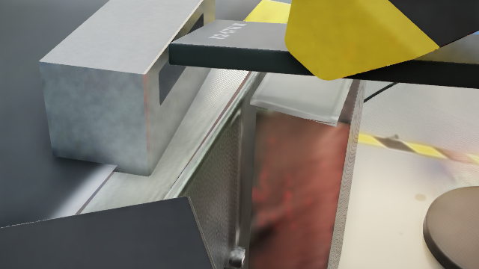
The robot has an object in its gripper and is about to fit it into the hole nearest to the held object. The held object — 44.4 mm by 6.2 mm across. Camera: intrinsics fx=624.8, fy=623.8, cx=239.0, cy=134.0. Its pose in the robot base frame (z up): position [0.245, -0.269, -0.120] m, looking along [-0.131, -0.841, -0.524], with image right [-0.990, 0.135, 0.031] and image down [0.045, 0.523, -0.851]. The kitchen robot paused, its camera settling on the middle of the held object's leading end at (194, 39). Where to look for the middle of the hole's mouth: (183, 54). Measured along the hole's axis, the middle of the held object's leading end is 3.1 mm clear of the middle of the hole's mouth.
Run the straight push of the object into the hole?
Not yet. Swing the object's tail end 2 degrees toward the bottom of the picture and 5 degrees further from the camera, pivoting on its leading end. Turn it 12 degrees anticlockwise, as seen from its tail end. Move the object 4.9 mm toward the bottom of the picture. Then slide it straight in.
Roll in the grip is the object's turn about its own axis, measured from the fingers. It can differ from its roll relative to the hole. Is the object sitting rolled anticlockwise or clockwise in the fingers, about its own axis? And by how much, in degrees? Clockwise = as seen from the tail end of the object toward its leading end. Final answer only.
Anticlockwise, 1 degree
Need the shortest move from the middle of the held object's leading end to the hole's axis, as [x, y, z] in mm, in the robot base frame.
[0.3, 0.9, -5.0]
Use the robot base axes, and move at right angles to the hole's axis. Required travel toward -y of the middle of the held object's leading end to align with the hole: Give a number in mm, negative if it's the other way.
-0.9
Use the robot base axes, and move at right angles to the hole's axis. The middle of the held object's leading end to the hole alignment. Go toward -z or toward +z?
-z
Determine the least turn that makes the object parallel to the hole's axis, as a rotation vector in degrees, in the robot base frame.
[-1, -4, 3]
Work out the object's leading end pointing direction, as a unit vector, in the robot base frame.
[0.92, -0.39, -0.07]
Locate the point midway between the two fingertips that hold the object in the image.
(316, 47)
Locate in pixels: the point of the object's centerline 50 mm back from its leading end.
(358, 50)
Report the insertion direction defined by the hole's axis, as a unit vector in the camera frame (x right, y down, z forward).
[-0.98, -0.13, 0.16]
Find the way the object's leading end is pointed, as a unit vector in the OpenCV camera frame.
[-0.96, -0.10, 0.24]
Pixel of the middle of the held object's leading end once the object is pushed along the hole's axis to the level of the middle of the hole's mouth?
(184, 38)
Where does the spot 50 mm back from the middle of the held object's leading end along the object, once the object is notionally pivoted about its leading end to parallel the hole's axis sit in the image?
(357, 58)
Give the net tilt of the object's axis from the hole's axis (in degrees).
5 degrees
